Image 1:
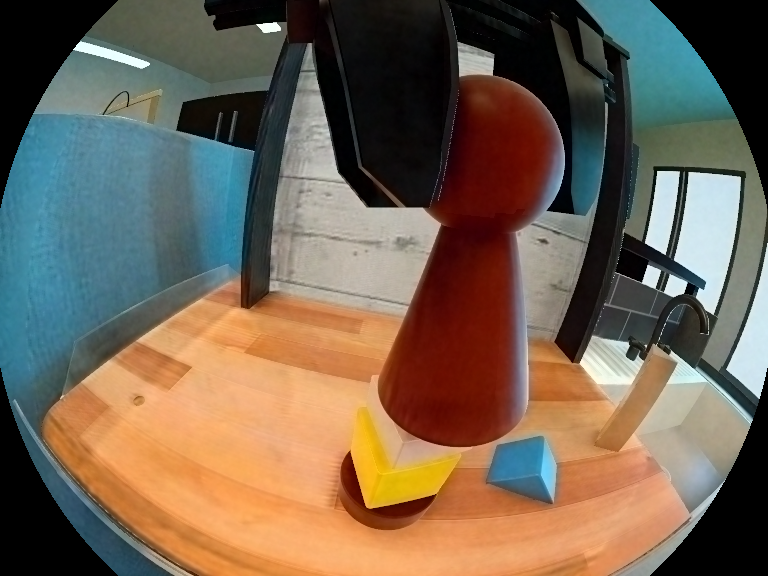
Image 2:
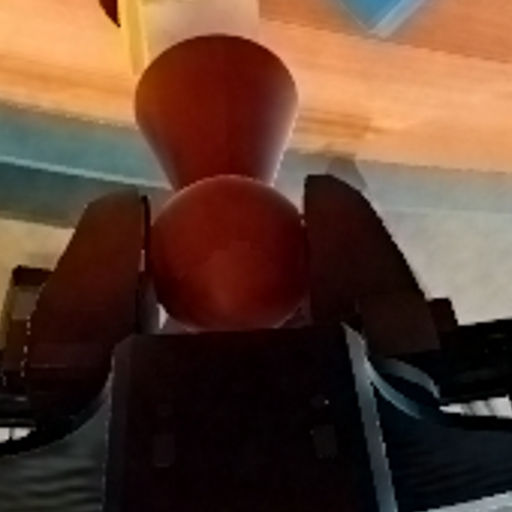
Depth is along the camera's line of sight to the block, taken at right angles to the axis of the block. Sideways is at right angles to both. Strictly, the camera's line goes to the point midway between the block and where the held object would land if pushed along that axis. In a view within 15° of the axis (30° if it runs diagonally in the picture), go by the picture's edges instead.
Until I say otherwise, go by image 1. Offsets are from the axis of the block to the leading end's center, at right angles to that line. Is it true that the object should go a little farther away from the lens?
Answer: Yes
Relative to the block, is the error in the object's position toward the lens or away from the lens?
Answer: Toward the lens
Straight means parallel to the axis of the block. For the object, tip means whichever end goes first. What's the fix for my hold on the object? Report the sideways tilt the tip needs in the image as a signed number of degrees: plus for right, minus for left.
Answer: -8°
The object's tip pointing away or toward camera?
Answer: away
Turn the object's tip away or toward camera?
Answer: toward
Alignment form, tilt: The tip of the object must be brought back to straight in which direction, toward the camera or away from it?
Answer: The tip must be brought back 5° toward the camera.
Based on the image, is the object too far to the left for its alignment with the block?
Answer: No
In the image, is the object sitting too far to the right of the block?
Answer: Yes
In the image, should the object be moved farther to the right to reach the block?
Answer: No
